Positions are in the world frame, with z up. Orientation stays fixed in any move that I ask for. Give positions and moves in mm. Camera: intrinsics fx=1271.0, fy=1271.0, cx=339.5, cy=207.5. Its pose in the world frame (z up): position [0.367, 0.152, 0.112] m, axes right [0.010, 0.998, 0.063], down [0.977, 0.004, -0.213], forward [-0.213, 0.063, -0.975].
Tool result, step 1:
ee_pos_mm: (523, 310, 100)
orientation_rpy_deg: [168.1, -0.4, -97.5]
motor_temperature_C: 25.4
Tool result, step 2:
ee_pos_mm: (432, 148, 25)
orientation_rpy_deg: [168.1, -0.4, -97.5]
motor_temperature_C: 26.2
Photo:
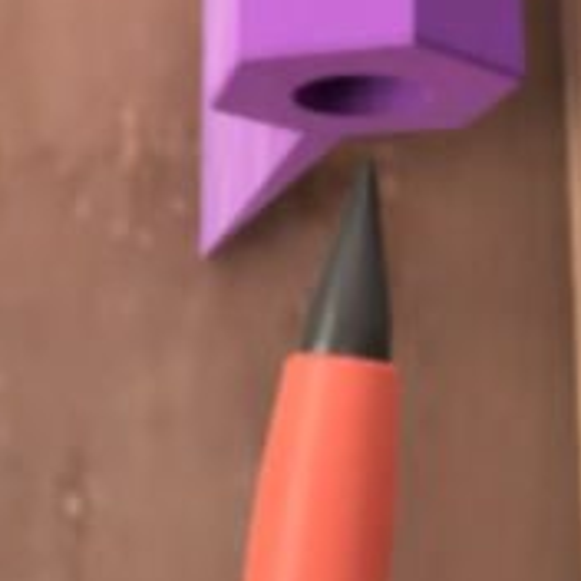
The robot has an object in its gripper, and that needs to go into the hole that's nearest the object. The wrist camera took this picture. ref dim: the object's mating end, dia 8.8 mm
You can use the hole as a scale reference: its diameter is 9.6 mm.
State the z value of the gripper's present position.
25 mm
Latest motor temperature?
26.2 C
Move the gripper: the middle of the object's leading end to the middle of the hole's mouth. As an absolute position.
(427, 148, 22)
